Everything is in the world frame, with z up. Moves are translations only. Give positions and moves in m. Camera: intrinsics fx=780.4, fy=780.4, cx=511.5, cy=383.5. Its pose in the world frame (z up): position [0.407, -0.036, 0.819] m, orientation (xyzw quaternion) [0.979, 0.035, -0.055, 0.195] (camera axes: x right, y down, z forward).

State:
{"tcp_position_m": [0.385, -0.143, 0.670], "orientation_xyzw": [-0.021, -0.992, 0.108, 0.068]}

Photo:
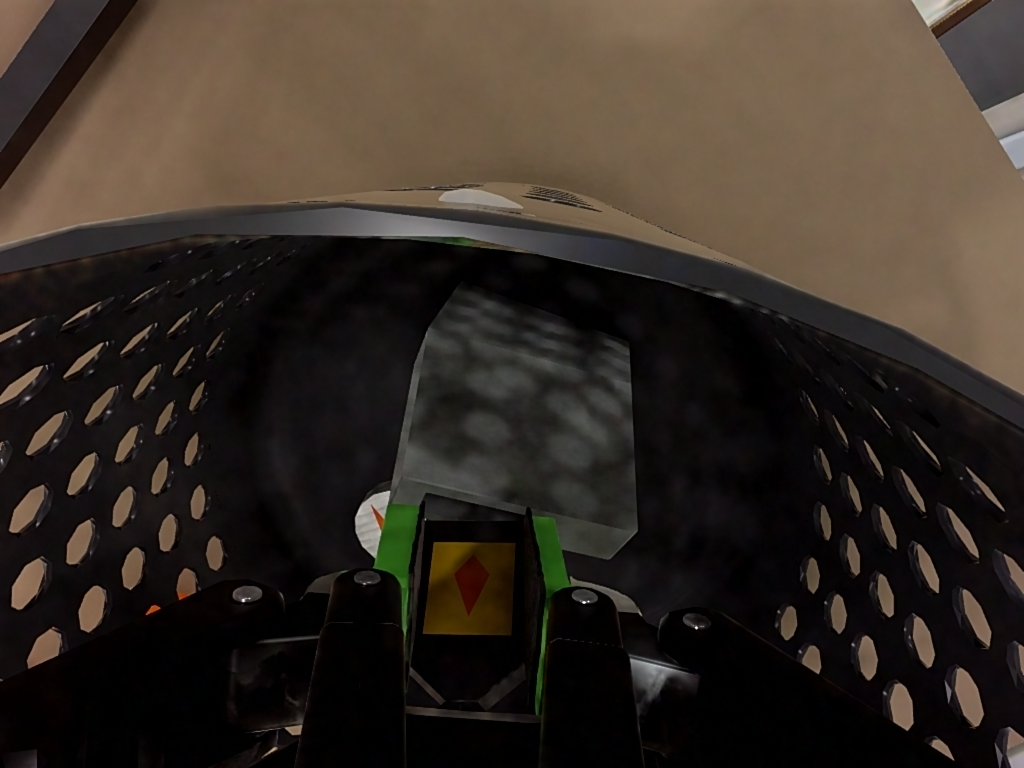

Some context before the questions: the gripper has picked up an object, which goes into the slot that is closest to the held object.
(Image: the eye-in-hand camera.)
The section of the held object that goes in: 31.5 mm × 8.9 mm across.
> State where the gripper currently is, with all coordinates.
[0.385, -0.143, 0.670]
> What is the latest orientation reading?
[-0.021, -0.992, 0.108, 0.068]
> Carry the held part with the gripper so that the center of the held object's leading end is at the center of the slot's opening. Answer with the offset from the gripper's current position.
[-0.001, -0.005, -0.013]
